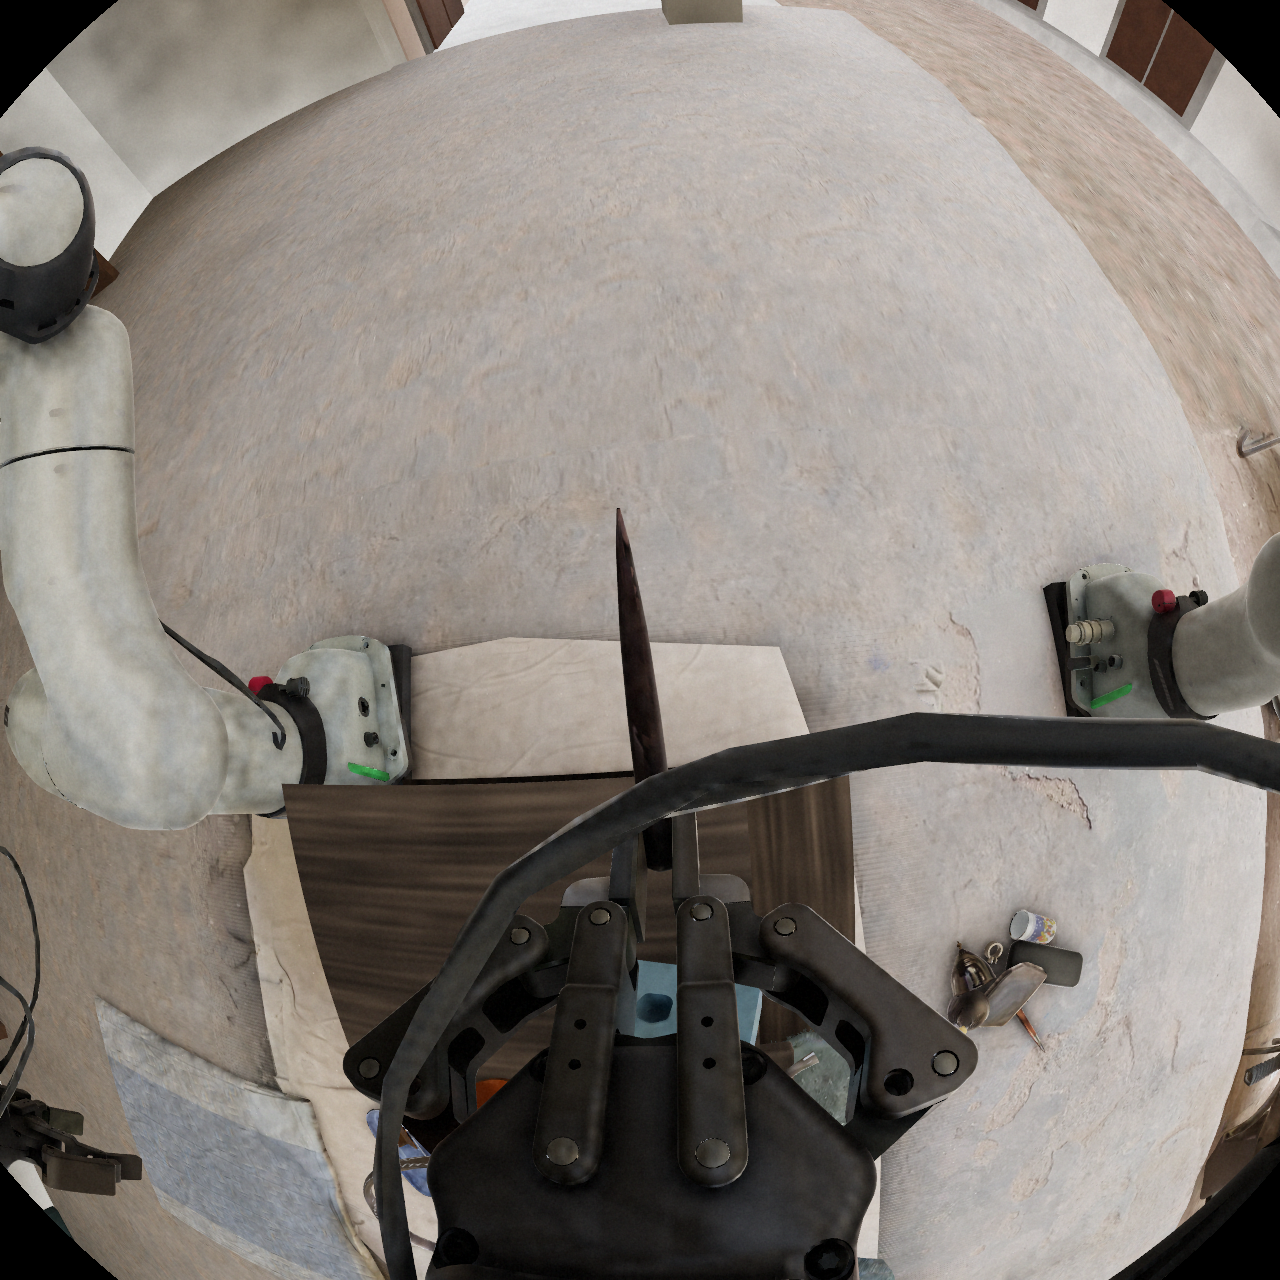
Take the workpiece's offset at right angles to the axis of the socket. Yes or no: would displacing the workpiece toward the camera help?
No
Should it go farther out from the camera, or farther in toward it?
Farther out from the camera, 2.0 mm.
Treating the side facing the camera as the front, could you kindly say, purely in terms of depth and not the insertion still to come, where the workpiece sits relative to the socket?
In front of it
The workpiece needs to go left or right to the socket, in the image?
Left
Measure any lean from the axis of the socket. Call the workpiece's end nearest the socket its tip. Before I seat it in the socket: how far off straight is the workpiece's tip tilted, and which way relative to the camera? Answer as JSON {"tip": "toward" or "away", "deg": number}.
{"tip": "away", "deg": 10}
